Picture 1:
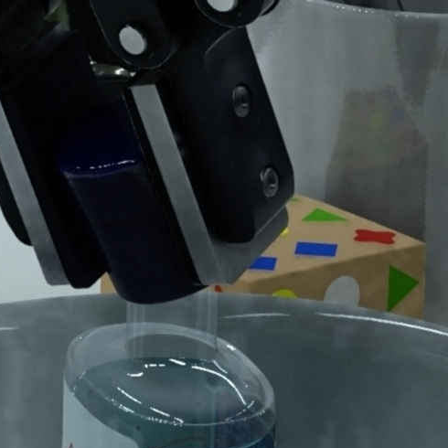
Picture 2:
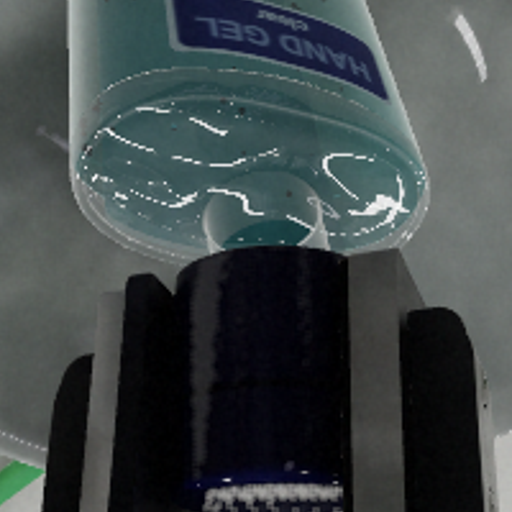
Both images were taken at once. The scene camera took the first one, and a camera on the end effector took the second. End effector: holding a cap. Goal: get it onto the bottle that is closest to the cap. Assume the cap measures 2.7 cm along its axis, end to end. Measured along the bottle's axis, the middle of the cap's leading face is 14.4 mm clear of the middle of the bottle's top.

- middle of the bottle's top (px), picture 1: x=169, y=347
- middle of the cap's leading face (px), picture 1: x=182, y=262
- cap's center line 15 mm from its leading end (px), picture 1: x=149, y=187
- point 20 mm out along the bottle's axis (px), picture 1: x=173, y=232
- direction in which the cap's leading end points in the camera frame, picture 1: [0.39, 0.80, 0.46]
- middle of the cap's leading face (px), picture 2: x=274, y=280
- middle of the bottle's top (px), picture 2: x=261, y=216
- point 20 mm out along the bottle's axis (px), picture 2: x=281, y=327
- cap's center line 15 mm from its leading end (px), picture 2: x=275, y=401
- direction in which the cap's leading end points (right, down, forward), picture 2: [-0.02, -0.92, 0.39]
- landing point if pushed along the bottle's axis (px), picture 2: x=259, y=203
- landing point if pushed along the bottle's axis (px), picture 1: x=180, y=344

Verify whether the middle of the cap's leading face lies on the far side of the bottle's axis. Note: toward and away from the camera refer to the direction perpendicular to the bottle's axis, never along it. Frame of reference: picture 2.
no

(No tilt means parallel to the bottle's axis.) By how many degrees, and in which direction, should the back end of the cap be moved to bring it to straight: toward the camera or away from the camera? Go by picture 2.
24°, toward the camera

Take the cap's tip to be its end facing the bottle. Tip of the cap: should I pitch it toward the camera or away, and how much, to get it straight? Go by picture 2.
Away, 24°
